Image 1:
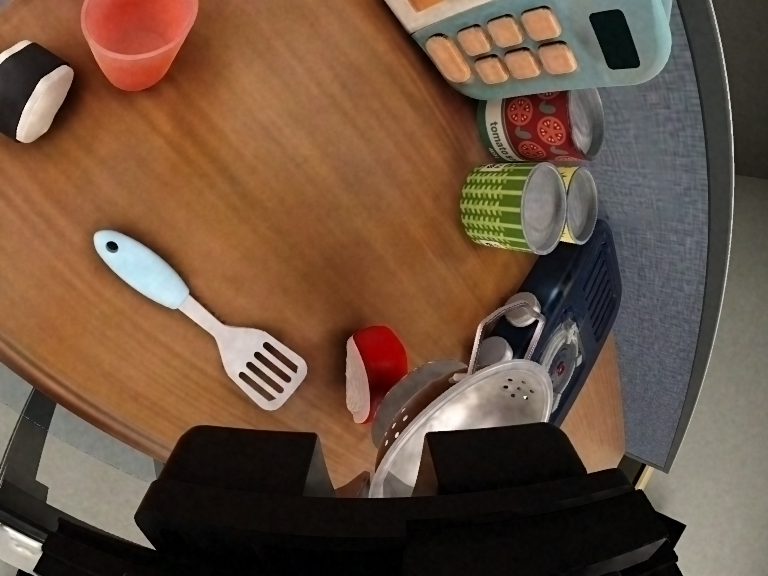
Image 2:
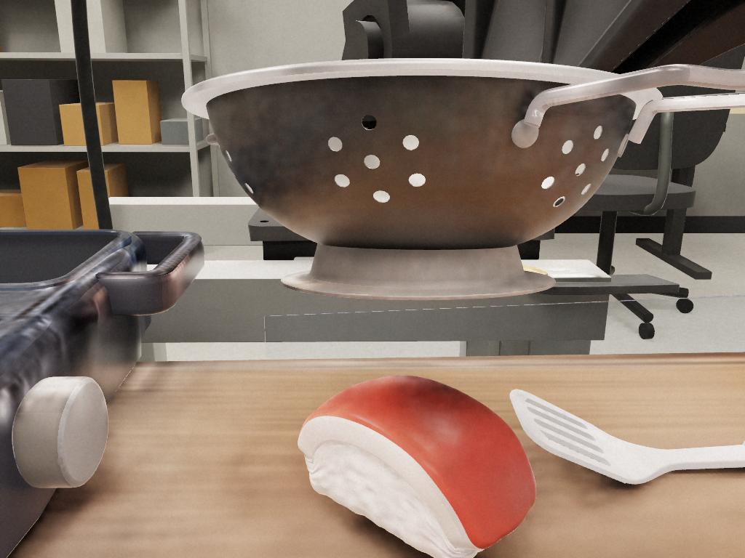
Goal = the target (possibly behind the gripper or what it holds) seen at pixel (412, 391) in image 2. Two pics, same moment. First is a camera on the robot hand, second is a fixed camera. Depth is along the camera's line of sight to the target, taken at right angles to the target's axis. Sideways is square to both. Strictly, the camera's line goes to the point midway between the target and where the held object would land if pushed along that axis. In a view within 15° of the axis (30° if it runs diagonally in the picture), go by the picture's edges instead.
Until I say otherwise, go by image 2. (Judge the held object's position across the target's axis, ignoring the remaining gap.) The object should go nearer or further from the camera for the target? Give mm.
Further, 2.4 mm.
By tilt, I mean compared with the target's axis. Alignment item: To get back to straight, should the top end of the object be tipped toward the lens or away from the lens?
The top end should be tipped 10° toward the lens.
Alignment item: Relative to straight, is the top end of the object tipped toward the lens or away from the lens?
The top end is tipped 10° away from the lens.
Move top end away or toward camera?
toward
